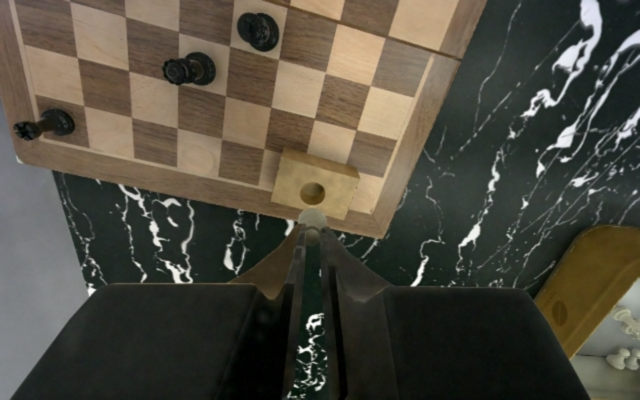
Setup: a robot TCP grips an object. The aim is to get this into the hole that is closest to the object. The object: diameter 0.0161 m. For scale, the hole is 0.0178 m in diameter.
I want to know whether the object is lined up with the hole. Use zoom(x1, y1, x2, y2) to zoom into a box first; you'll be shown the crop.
zoom(250, 140, 380, 270)
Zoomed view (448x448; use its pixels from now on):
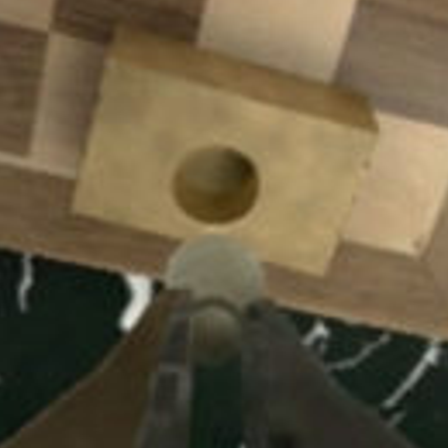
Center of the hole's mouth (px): [215, 186]
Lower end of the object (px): [215, 277]
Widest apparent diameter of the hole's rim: 88 px
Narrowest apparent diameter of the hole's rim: 79 px
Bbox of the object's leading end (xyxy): [166, 232, 263, 320]
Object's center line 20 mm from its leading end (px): [212, 335]
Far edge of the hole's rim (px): [215, 225]
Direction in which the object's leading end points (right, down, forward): [-0.01, -0.35, 0.94]
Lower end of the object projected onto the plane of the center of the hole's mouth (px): [216, 178]

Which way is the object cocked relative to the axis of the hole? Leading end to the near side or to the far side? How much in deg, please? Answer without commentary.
Far side, 6.7°

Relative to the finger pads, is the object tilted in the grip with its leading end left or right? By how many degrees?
Right, 0.2°

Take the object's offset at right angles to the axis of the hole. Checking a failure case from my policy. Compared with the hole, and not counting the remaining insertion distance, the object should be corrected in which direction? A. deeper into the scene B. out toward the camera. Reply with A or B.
A
